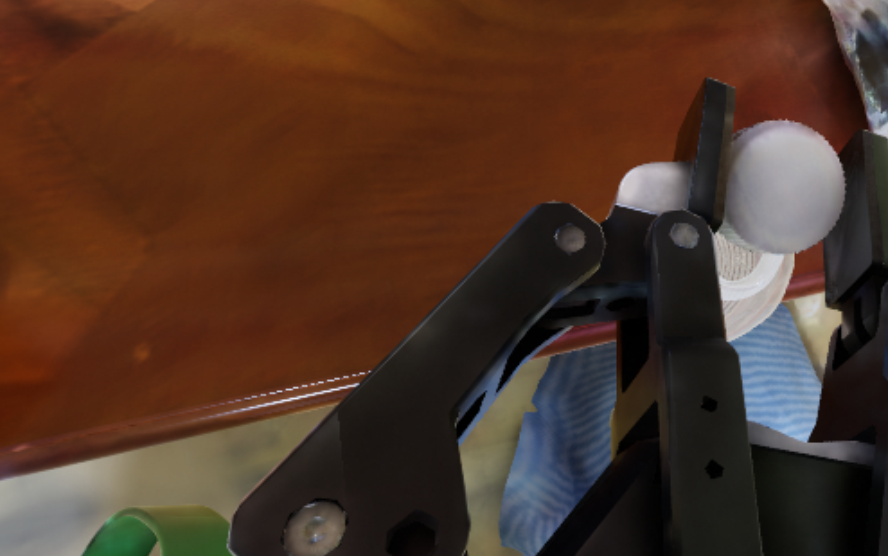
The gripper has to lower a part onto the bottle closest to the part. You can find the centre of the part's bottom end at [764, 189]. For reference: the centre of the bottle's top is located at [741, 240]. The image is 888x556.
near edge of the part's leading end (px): [704, 211]
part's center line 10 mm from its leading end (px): [777, 187]
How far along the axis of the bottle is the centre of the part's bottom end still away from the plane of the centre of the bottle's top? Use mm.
Unclear when looking along the axis: roughly 5 to 25 mm. A side view would help.
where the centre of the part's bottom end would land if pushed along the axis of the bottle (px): [741, 200]
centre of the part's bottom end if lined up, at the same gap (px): [764, 234]
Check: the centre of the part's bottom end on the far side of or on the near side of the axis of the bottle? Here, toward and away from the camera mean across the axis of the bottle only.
far side
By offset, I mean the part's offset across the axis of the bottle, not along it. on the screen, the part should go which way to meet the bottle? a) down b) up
a
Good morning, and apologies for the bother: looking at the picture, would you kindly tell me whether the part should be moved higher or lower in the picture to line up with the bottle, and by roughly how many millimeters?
Lower, by 9.9 mm
